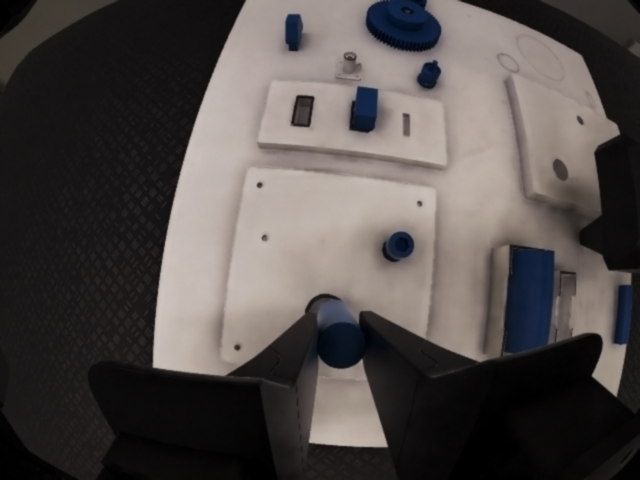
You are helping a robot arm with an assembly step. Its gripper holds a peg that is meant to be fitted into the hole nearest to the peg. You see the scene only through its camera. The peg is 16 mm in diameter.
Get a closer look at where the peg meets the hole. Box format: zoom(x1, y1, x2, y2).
zoom(270, 280, 370, 380)
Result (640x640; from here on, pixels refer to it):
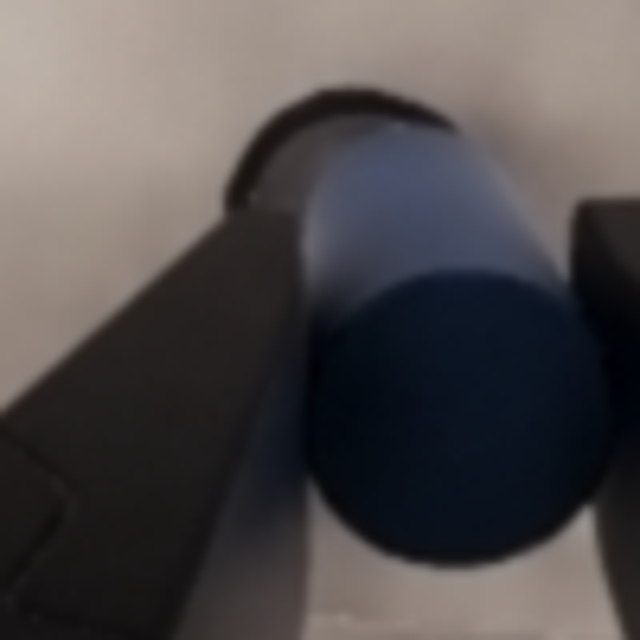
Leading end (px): (412, 227)
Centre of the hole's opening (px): (359, 225)
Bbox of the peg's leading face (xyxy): [305, 123, 518, 329]
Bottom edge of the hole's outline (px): (359, 336)
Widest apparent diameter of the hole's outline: 226 px
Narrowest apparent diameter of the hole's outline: 221 px
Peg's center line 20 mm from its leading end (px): (427, 290)
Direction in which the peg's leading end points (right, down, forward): [0.00, 0.05, 1.00]
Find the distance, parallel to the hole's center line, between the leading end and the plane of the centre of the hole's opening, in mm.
Can't tell exactly from nearly end-on: about 5 to 21 mm. A look from the side would help.
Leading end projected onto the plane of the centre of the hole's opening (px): (407, 215)
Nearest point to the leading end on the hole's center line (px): (361, 238)
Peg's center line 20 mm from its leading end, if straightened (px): (424, 257)
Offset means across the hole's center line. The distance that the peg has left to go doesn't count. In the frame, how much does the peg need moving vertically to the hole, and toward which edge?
1 mm, toward the bottom edge
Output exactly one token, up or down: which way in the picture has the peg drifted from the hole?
up
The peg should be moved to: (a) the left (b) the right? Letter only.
a
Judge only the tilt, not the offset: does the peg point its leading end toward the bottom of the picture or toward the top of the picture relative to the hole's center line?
Up
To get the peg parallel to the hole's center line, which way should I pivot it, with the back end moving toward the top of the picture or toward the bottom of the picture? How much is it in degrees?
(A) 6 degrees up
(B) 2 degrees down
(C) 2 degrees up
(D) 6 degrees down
A
